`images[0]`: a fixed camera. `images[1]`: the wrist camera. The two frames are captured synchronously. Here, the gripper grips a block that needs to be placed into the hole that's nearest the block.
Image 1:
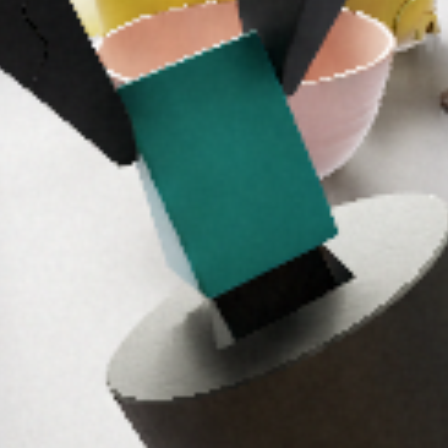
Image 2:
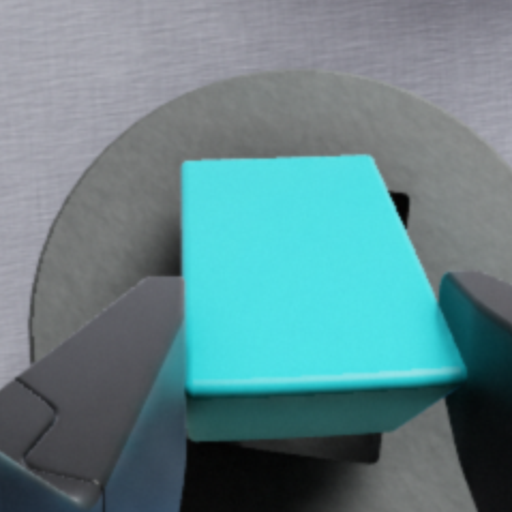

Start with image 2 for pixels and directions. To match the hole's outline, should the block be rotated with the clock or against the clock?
with

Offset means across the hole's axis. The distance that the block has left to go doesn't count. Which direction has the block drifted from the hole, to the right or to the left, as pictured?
It has drifted to the left.

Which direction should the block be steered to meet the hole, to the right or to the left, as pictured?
It should be steered to the right.

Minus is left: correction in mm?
1.9 mm

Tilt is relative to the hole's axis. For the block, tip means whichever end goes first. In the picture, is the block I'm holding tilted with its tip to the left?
Yes

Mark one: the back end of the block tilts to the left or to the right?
right

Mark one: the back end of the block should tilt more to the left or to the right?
left

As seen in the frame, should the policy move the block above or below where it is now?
Below

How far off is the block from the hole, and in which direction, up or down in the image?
0.6 mm up

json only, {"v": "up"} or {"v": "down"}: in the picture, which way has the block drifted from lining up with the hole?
{"v": "up"}
